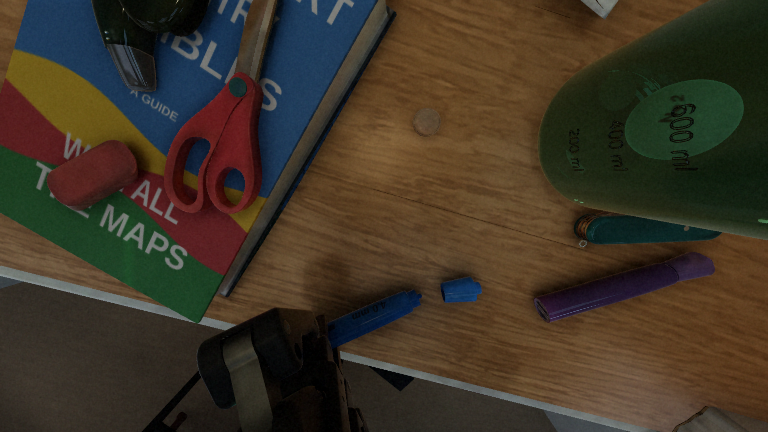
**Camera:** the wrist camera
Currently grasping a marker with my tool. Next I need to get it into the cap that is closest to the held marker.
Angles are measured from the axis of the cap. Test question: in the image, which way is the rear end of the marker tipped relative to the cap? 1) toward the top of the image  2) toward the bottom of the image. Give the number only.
2
